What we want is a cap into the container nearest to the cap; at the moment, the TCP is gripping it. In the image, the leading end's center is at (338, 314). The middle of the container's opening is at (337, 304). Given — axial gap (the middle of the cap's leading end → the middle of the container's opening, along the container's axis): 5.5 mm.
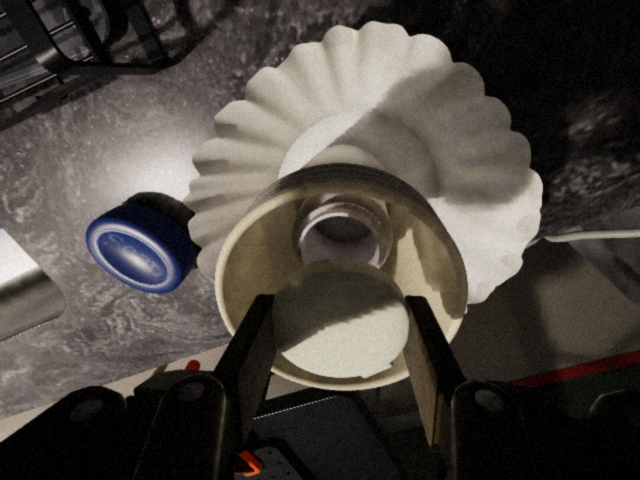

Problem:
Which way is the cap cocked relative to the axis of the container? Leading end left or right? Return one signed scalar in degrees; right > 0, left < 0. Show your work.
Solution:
Leading end at (338, 314)
10 mm back along its center line: (338, 336)
If it were straight, that would be at (338, 335)
The difference has a component of 0.1 px right
At about 3.35 px/mm, that's 0.1 / 3.35 = 0.0 mm
Its back end leans asin(0.0 / 10) = 0° that way
Final answer: 0

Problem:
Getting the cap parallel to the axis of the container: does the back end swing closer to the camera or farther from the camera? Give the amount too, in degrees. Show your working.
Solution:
If it were straight, the cap would be seen about 39° from end-on
It's seen about 41° from end-on
Its back end leans 41 - 39 = 2° farther from the camera, so its leading end points closer to the camera
Final answer: 2° closer
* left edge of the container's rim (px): (222, 299)
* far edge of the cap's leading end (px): (337, 360)
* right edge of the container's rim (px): (456, 308)
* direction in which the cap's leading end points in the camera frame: [0.06, -0.48, 0.88]
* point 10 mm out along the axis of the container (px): (336, 323)
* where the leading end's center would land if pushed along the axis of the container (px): (339, 303)
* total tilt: 2°
